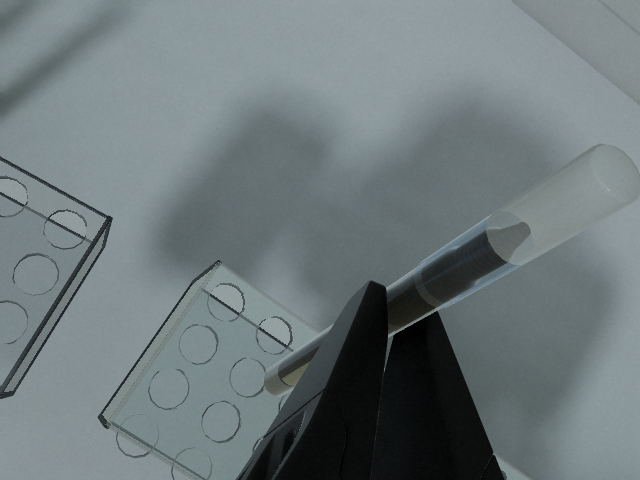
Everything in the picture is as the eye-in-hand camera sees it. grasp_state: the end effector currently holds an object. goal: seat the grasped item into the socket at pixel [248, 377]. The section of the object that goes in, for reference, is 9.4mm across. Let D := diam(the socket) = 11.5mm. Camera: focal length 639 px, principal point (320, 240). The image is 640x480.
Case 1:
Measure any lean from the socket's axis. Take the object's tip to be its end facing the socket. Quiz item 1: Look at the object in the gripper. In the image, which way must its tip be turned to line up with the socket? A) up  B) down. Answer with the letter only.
A
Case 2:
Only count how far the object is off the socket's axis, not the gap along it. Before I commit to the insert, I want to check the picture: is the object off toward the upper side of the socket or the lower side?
It's off toward the lower side in the picture.
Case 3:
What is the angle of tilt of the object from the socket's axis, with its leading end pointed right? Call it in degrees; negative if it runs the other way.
-5
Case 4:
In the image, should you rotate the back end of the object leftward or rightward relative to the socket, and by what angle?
Leftward, 5°
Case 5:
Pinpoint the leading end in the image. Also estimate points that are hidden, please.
(276, 381)
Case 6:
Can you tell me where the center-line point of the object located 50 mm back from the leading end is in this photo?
(351, 335)
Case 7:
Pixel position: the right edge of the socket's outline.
(267, 377)
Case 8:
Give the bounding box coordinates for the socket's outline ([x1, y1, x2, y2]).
[230, 358, 267, 396]
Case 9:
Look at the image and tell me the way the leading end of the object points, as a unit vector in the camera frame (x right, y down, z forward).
[-0.42, 0.41, 0.81]
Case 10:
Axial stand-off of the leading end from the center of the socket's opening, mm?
Hard to tell when looking along the axis: probably 0 to 11 mm. A side view would settle it.
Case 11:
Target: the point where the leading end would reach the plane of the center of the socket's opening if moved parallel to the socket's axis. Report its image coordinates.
(271, 381)
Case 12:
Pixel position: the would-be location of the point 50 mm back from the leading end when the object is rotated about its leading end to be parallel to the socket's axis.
(335, 381)
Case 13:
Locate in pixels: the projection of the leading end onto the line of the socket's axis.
(253, 377)
